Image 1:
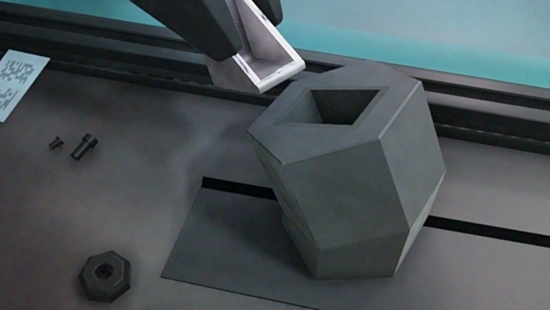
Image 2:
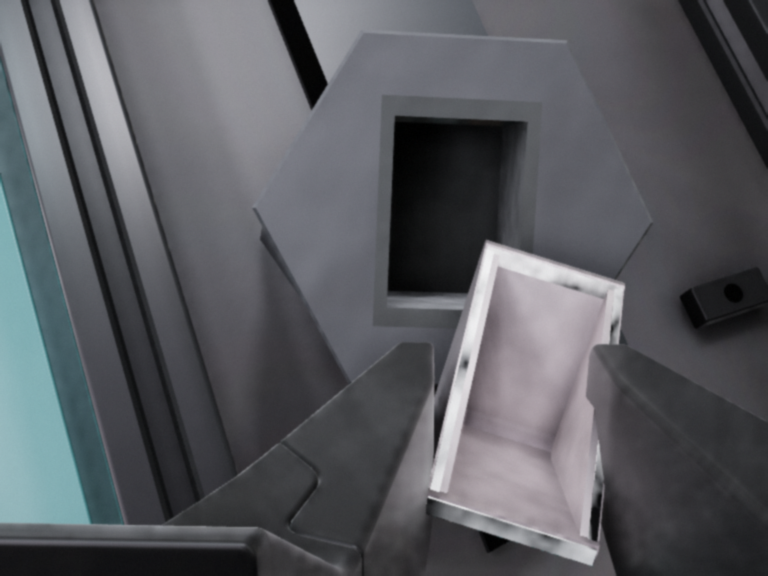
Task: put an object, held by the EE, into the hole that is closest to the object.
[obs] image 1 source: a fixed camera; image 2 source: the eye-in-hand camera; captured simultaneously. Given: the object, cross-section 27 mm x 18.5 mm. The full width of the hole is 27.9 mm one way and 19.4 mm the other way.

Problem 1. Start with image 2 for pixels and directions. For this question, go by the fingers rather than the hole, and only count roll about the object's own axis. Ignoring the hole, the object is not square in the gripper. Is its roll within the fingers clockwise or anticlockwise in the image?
Clockwise
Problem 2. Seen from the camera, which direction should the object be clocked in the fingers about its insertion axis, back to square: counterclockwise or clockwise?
counterclockwise
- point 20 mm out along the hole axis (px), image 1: x=309, y=52
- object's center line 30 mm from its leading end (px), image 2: x=547, y=421
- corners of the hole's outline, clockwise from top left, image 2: x=394, y=115, x=527, y=121, x=516, y=311, x=386, y=307
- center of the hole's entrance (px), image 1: x=329, y=106
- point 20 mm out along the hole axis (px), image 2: x=480, y=224
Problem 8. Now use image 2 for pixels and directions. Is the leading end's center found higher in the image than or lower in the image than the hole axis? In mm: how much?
lower, 17.9 mm
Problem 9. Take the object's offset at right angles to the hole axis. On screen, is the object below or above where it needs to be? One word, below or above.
below
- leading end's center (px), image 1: x=258, y=77
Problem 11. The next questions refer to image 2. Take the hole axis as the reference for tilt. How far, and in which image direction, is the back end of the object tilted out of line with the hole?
7° to the left
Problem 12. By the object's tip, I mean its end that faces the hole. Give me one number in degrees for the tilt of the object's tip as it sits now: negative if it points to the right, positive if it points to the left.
-7°
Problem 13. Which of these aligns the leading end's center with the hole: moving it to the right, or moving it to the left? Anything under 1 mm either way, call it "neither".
left
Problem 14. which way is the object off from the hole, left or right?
right
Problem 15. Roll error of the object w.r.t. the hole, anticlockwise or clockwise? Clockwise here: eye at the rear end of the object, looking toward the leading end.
clockwise
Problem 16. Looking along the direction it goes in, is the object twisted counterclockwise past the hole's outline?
No.
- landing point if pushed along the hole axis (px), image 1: x=276, y=117
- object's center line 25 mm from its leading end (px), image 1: x=234, y=3
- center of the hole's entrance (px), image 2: x=456, y=215
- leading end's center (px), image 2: x=520, y=356
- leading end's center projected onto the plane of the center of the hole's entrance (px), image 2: x=498, y=334
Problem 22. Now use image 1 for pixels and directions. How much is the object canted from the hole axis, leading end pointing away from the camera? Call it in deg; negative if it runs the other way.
-6
